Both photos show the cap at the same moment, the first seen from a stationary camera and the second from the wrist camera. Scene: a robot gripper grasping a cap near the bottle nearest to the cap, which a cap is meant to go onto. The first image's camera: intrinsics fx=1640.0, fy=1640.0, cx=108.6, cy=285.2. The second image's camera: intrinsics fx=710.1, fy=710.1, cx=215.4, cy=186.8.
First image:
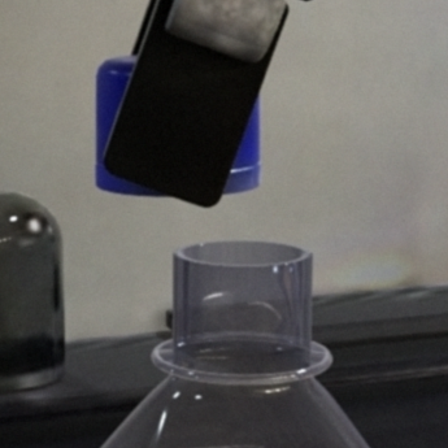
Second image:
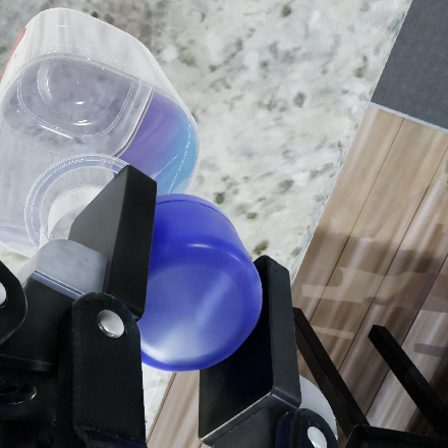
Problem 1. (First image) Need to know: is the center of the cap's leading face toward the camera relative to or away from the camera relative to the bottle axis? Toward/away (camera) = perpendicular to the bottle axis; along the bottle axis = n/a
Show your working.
The first image: leading end at x=177, y=185, bottle at x=242, y=253
The second image: leading end at x=171, y=257, bottle at x=95, y=248
Let g be the gap along the axis, d the offset away from the first image's camera, and s the offset to the right in the first image
s ≈ -11.9 mm
In the first image it looks 12.5 mm out along the axis: 0.98 g + 0.19 d = 12.5
In the second image it looks 16.1 mm across the axis (right is positive): 0.7 d - 0.71 s = 16.1
Solving: g = 10.6 mm, d = 10.9 mm
Final answer: Away
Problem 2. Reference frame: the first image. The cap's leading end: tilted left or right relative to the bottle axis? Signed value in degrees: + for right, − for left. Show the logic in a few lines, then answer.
Leading end at x=177, y=185
10 mm back along its center line: x=177, y=131
If it were straight, that would be at x=178, y=131
The difference has a component of 0.3 px left
At about 5.42 px/mm, that's 0.3 / 5.42 = 0.1 mm
Its rear end leans asin(0.1 / 10) = 1° that way, so its leading end points right
Final answer: 1
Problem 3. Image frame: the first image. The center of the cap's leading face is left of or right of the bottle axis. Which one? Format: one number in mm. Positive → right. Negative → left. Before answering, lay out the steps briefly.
Leading end at x=177, y=185, bottle at x=242, y=253
Gap along the axis ≈ 10.7 mm
Pushed straight on, it lands at x=177, y=241
Its miss has a component of 64.7 px left
Scale that way ≈ 5.45 px/mm
Offset = 64.7 / 5.45 = 11.9 mm
Final answer: -11.9
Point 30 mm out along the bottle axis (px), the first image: x=244, y=86
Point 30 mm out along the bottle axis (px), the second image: x=103, y=315
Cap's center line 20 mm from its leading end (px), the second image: x=187, y=303
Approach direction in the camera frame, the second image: [-0.20, -0.35, 0.91]
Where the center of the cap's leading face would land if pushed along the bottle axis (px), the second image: x=164, y=237
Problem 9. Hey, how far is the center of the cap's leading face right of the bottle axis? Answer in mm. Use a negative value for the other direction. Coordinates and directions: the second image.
16.1
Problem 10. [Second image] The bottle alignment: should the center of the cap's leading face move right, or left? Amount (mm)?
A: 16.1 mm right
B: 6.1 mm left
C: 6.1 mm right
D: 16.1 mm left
D
